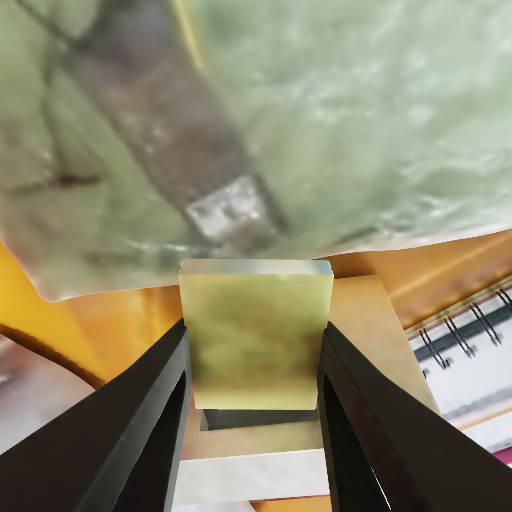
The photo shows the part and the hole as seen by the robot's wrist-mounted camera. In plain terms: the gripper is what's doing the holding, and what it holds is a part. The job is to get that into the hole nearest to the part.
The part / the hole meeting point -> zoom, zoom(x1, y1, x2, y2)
zoom(130, 220, 360, 450)
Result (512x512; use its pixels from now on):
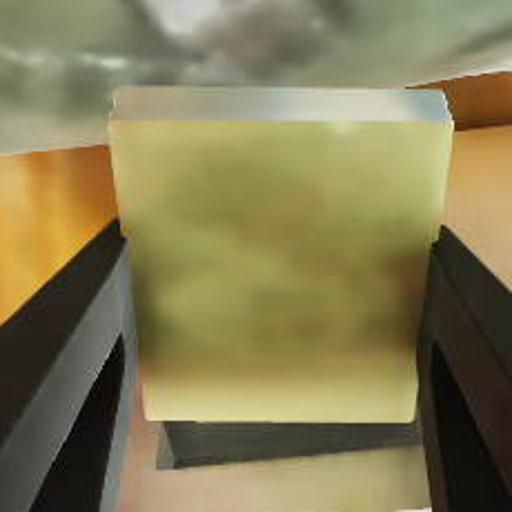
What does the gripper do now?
Tilt the part's tail end 9° left, pivoting on its leading end. Then guide it straight in.
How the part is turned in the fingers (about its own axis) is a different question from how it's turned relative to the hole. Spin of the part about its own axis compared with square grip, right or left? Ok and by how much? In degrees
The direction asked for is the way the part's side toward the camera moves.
0°
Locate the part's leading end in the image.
[279, 402]
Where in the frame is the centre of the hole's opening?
[285, 432]
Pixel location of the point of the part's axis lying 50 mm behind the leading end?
[282, 110]
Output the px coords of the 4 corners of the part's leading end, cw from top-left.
[151, 379], [407, 381], [413, 426], [144, 424]
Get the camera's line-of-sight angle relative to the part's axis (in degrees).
38°
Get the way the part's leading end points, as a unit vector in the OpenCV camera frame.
[-0.01, 0.85, 0.53]
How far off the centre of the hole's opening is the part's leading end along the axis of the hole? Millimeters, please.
7 mm
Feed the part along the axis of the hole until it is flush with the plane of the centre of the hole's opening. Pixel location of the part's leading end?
[286, 433]
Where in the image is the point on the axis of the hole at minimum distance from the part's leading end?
[278, 401]
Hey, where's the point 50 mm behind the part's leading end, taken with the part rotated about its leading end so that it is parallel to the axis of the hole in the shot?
[214, 119]
